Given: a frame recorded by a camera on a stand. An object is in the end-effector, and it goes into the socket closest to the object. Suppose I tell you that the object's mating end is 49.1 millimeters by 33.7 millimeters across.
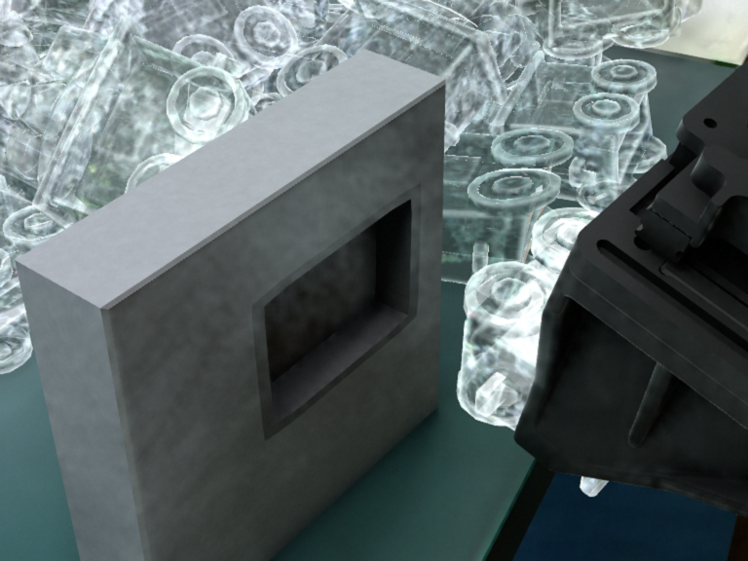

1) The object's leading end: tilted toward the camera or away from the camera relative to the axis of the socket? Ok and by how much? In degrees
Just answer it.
toward, 3 degrees

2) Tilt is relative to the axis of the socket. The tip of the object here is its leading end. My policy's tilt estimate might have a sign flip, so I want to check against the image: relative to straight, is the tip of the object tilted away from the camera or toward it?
The tip is tilted toward the camera.

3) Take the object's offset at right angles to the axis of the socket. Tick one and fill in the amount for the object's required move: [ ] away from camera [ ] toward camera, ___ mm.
Toward camera, 23 mm

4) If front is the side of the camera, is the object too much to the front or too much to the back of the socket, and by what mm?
Too much to the back, 23 mm.

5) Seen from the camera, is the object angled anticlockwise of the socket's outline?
Yes

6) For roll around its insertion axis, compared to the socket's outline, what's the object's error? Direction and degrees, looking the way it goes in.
Counterclockwise 2°
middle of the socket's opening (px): [343, 309]
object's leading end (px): [500, 295]
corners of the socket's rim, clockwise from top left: [263, 303], [411, 194], [410, 315], [273, 428]
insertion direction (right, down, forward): [-0.78, -0.37, 0.50]
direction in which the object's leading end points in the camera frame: [-0.78, -0.43, 0.45]
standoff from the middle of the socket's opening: 24 mm
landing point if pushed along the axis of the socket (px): [420, 258]
